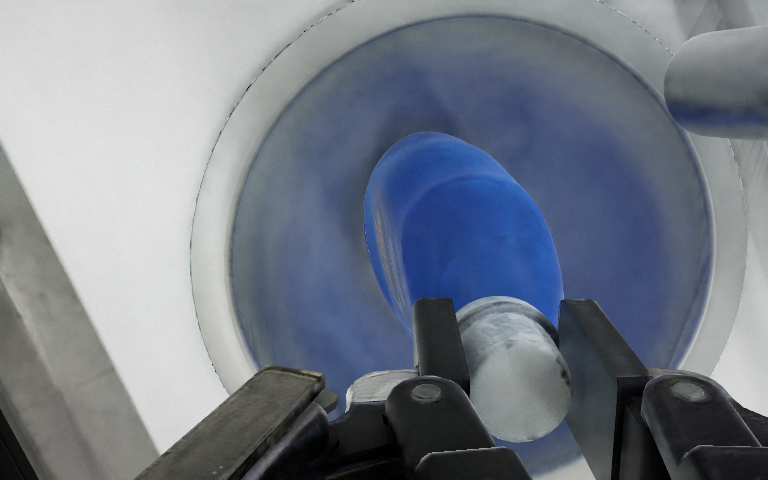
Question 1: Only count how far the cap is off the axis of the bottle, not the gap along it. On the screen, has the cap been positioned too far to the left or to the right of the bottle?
It has been positioned too far to the left.
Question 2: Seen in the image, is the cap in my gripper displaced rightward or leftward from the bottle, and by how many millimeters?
Leftward, 7 mm
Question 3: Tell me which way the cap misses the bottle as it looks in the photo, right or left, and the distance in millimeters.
Left, 7 millimeters
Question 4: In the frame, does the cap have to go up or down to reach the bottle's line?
It has to go up in the frame.
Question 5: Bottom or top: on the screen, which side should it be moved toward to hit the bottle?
top
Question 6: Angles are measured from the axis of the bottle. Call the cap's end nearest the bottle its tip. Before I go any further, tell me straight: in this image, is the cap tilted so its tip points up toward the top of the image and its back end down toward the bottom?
No
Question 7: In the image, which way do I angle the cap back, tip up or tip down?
Tip up
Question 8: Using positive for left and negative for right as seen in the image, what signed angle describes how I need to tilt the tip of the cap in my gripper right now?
2°
